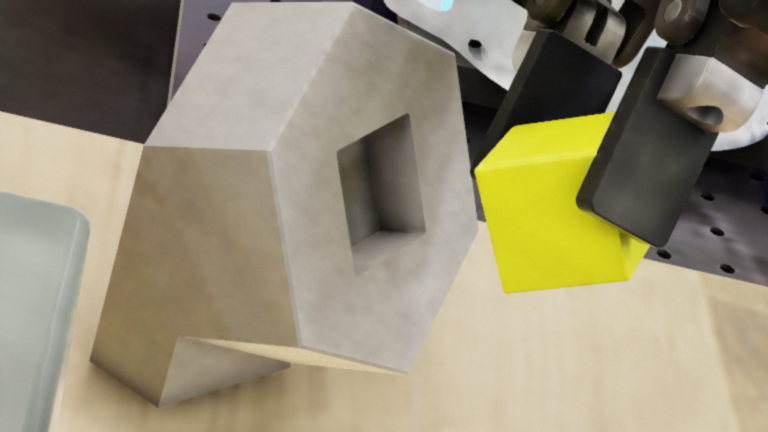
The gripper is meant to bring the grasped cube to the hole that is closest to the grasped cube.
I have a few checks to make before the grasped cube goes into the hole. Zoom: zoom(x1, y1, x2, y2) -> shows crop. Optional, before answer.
zoom(240, 12, 660, 432)
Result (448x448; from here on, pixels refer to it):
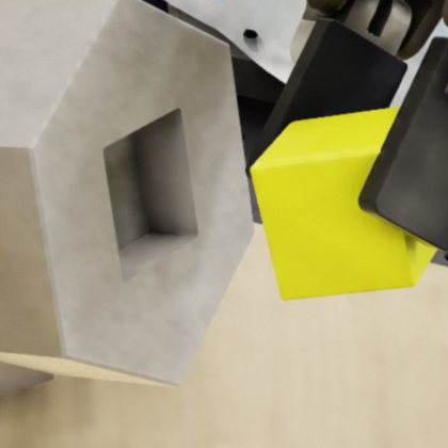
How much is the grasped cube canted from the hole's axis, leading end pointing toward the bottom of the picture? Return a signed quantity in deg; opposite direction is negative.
10
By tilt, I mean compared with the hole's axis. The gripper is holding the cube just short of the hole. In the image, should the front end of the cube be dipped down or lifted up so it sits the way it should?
up
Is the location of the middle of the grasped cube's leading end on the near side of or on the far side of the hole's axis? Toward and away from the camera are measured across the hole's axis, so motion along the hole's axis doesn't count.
Far side
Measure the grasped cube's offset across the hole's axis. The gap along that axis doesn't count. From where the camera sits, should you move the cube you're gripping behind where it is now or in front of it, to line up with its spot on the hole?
In front
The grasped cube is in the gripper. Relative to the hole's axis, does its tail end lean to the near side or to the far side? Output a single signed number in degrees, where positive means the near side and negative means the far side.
-10
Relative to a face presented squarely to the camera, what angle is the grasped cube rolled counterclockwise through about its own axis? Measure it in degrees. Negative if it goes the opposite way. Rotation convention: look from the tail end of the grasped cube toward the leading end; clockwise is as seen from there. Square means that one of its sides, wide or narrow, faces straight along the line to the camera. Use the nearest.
18
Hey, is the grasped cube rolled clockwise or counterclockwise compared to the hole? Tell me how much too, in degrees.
Counterclockwise, 2 degrees
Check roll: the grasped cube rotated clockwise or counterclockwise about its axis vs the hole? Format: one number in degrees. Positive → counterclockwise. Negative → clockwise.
2
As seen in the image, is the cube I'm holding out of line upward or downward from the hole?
downward
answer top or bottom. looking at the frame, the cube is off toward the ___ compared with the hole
bottom
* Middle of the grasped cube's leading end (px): [285, 209]
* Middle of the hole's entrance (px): [152, 193]
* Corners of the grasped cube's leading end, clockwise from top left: [290, 120], [320, 249], [280, 302], [248, 167]
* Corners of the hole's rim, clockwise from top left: [102, 148], [180, 106], [198, 236], [123, 283]
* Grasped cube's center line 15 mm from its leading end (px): [354, 201]
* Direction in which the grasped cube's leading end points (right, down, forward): [-0.91, 0.11, 0.39]
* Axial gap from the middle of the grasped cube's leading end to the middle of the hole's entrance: 33 mm
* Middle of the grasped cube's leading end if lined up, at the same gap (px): [283, 200]
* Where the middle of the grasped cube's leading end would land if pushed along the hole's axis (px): [154, 202]
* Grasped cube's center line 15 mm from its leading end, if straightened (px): [349, 213]
